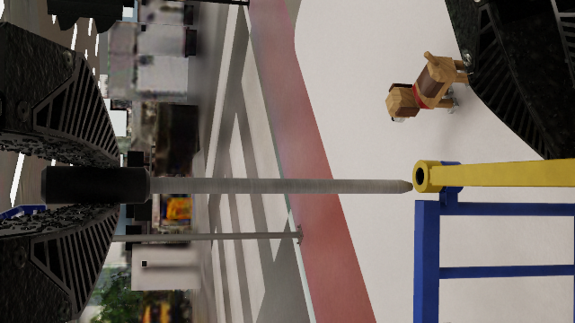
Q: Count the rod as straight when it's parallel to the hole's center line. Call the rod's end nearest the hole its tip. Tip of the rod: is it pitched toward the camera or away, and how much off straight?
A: Away, 6°
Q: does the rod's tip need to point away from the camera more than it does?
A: no
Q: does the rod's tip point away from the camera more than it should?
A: yes
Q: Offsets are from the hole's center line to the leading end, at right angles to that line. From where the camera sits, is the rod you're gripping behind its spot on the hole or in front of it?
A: Behind
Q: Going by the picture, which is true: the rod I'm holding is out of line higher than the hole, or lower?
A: lower
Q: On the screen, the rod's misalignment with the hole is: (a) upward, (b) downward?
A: (b) downward
